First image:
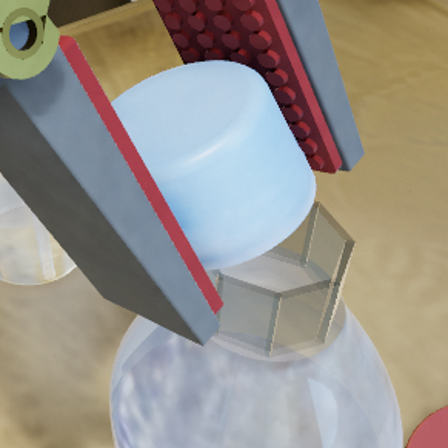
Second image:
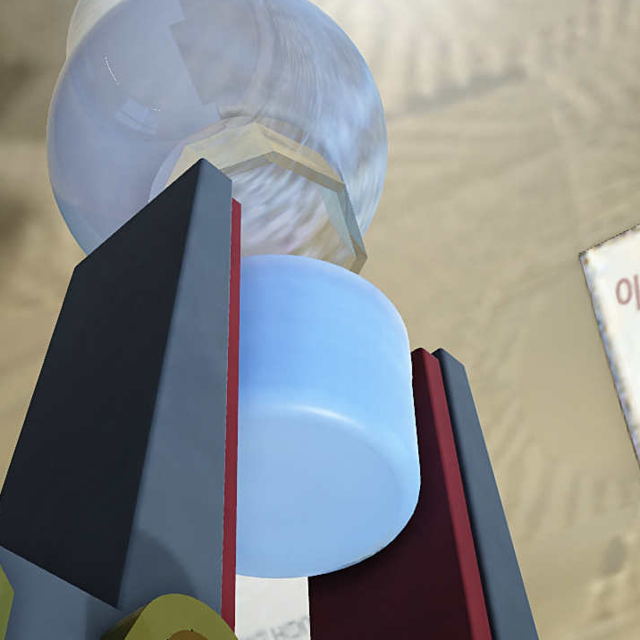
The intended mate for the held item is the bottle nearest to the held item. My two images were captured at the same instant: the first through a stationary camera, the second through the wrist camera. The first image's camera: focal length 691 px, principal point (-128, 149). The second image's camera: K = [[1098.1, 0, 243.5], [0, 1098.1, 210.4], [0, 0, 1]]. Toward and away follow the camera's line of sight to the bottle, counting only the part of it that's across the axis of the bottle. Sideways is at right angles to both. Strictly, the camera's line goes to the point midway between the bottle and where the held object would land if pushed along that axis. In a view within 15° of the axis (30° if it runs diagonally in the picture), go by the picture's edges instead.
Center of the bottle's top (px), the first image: (269, 239)
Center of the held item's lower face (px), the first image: (217, 208)
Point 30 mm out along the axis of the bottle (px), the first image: (287, 115)
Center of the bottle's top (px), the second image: (265, 253)
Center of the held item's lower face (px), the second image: (276, 348)
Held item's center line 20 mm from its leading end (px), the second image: (273, 483)
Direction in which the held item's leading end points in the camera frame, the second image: [0.04, -0.62, 0.78]
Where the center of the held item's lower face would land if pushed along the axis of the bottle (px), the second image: (265, 320)
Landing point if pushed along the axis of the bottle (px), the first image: (214, 241)
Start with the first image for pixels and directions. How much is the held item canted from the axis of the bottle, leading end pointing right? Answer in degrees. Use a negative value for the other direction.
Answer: +24
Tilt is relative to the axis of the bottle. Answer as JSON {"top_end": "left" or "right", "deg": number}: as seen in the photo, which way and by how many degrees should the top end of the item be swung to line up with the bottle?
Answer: {"top_end": "right", "deg": 24}
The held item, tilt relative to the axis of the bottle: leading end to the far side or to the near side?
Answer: Near side
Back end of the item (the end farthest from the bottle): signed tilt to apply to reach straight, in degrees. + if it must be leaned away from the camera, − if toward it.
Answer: -3°
